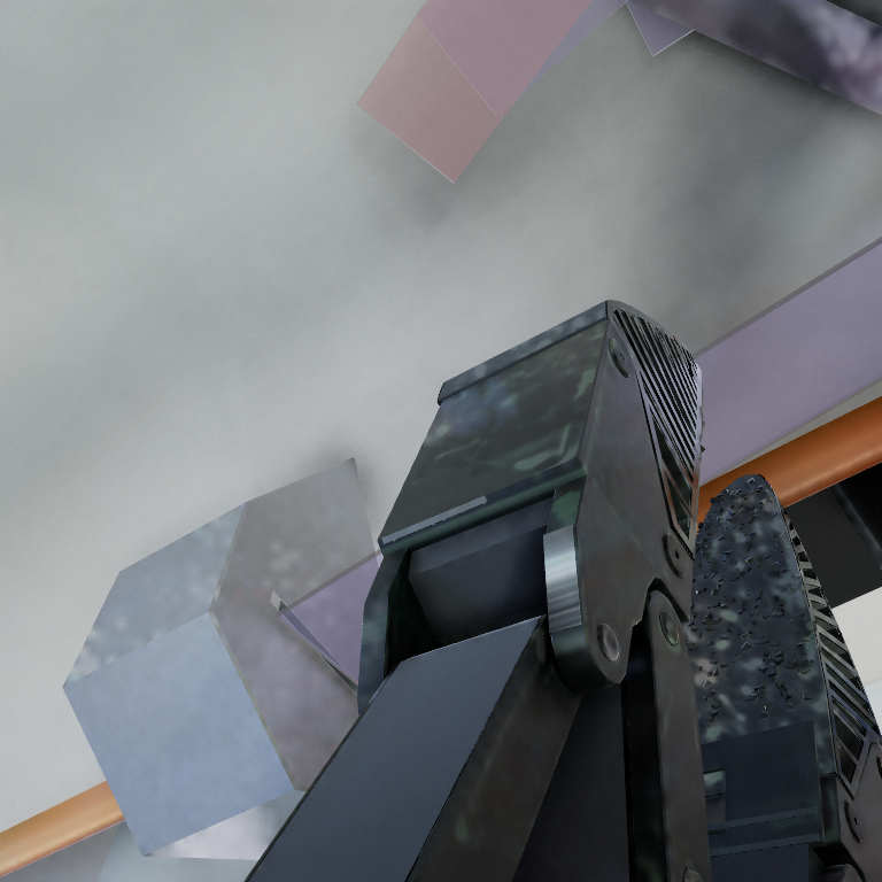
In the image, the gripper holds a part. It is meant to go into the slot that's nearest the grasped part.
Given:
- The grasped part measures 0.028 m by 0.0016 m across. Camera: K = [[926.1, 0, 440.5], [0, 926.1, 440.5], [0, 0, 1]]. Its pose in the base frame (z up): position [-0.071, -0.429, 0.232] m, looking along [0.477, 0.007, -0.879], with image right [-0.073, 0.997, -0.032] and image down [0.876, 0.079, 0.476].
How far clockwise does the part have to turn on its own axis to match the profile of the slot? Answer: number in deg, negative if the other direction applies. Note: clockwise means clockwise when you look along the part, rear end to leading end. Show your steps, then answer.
Across its leading end, its midline runs from (276, 615) to (358, 684)
Matched to the slot, that would run from (276, 608) to (359, 691)
So it's rolled about 9° counterclockwise
So: 9
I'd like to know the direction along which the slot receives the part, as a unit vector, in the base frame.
[0.59, -0.81, 0.00]
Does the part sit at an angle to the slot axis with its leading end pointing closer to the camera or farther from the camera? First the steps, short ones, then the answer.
Leading end at (319, 651)
50 mm back along its center line: (520, 530)
If it were straight, that would be at (527, 550)
The difference has a component of 3.8 px farther from the camera
At about 1.26 px/mm, that's 3.8 / 1.26 = 3.0 mm
Its rear end leans asin(3.0 / 50) = 3° that way, so its leading end points closer to the camera
So: Closer
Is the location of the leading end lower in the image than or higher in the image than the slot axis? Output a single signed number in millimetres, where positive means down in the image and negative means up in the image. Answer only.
0.1
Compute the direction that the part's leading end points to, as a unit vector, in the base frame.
[0.62, -0.78, 0.10]
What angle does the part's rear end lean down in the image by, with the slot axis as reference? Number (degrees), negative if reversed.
-5
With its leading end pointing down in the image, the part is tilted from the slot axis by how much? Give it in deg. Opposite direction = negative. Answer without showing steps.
5
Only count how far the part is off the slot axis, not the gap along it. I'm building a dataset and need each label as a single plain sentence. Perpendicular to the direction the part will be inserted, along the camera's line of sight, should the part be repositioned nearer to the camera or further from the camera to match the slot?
It should be repositioned further from the camera.
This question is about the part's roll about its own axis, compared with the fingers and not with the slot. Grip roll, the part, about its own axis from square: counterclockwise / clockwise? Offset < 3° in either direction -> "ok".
Counterclockwise
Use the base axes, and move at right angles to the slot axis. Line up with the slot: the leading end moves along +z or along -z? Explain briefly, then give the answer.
Move down in the image ≈ -0.1 mm, along [0.68, 0.50, 0.54]
Move farther from the camera ≈ 4.3 mm, along [0.43, 0.32, -0.84]
z: -0.1 × 0.54 + 4.3 × -0.84 = -3.7 mm
So: -z
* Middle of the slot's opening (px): (321, 650)
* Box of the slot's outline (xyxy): [278, 599, 361, 697]
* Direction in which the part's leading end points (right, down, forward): [-0.82, 0.53, 0.20]
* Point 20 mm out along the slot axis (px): (399, 612)
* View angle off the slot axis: 62°
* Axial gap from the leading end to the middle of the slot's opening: 1.8 mm
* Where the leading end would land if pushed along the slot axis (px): (312, 654)
